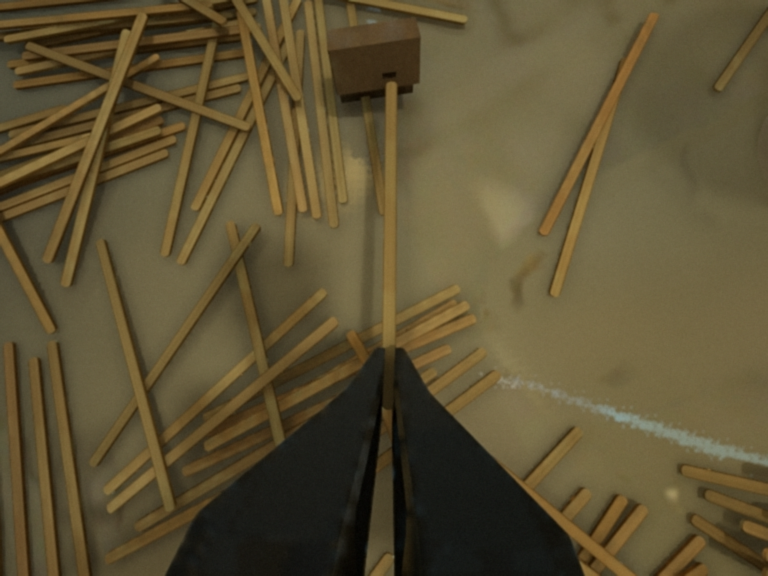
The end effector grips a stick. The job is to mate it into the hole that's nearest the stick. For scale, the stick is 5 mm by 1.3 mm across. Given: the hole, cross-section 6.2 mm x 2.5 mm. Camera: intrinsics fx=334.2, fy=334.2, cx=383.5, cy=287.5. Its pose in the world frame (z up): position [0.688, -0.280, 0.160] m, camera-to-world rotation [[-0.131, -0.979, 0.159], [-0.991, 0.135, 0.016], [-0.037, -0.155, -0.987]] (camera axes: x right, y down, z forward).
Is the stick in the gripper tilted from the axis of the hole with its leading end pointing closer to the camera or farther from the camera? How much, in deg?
closer, 13°
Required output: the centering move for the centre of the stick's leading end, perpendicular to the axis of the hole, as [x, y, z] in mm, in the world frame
[-0.3, 0.2, -1.0]
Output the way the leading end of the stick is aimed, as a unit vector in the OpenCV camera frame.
[0.01, -0.98, 0.21]
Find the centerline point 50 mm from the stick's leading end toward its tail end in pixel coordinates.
(390, 189)
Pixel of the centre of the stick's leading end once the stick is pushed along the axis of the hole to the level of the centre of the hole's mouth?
(389, 72)
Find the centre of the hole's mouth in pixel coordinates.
(389, 75)
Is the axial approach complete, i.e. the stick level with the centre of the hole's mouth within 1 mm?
no
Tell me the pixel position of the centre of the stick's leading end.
(391, 82)
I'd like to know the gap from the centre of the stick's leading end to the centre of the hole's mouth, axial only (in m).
0.0071 m
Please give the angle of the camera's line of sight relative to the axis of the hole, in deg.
32°
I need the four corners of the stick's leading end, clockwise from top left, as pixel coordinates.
(386, 81), (396, 81), (396, 84), (386, 84)
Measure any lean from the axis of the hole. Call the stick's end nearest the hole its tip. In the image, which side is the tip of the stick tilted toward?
Right
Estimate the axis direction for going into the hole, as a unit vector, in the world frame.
[0.95, 0.00, -0.30]
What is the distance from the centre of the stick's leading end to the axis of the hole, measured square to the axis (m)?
0.0011 m
